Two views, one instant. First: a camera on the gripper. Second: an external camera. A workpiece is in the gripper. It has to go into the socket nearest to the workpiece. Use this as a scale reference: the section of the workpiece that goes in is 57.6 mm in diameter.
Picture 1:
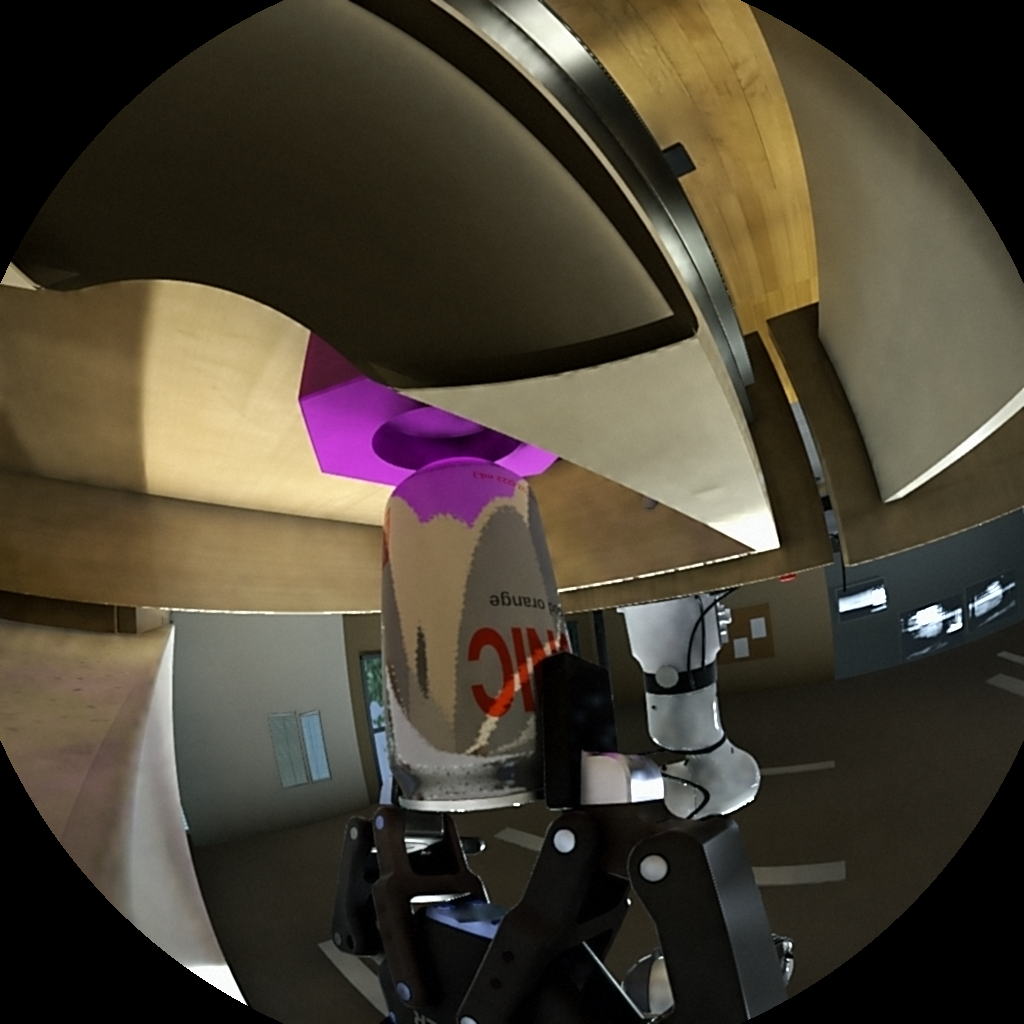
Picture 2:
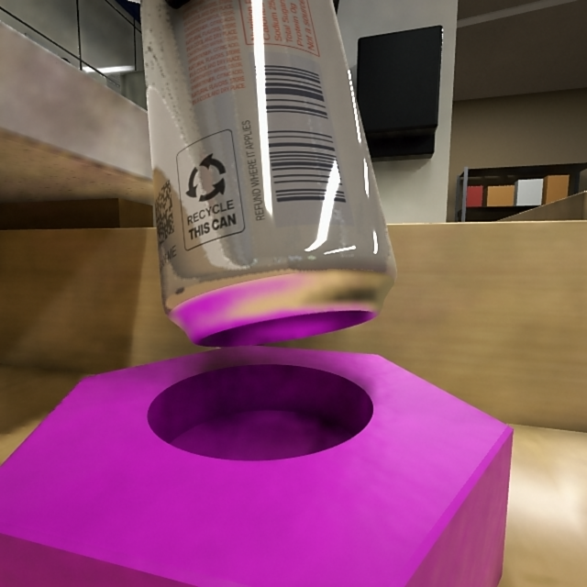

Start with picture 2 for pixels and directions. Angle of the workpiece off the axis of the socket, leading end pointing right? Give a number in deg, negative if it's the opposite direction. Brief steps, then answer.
Leading end at (288, 331)
50 mm back along its center line: (260, 157)
If it were straight, that would be at (289, 121)
The difference has a component of 29.2 px left
At about 3.88 px/mm, that's 29.2 / 3.88 = 7.5 mm
Its tail end leans asin(7.5 / 50) = 9° that way, so its leading end points right
Answer: 9
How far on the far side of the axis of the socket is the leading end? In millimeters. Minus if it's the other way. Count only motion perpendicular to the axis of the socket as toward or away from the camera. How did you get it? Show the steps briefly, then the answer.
Picture 2: leading end at (288, 331), socket at (263, 397)
Picture 1: leading end at (459, 498), socket at (447, 444)
Let g be the gap along the axis, d the offset away from picture 2's camera, and s the offset to the right in picture 2
s ≈ 6.4 mm
In picture 2 it looks 15.6 mm out along the axis: 0.92 g + 0.39 d - 0.01 s = 15.6
In picture 1 it looks 21.2 mm out along the axis: 0.9 g - 0.39 d + 0.17 s = 21.2
Solving: g = 19.7 mm, d = -6.2 mm
Answer: -6.2
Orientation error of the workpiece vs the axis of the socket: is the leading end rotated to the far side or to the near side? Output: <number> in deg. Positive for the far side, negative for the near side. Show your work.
If it were straight, the workpiece would be seen about 78° from end-on
It's seen about 97° from end-on
Its tail end leans 97 - 78 = 19° to the far side, so its leading end points to the near side
Answer: -19
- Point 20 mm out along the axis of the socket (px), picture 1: (450, 493)
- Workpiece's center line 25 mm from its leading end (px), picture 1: (464, 553)
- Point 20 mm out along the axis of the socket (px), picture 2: (263, 325)
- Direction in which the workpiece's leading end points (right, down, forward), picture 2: [0.16, 0.96, -0.23]
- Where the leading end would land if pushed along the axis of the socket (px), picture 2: (287, 406)
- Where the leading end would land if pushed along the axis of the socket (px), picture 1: (456, 452)
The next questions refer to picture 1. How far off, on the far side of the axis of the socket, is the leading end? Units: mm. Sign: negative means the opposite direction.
8.2
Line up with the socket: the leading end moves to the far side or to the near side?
Near side
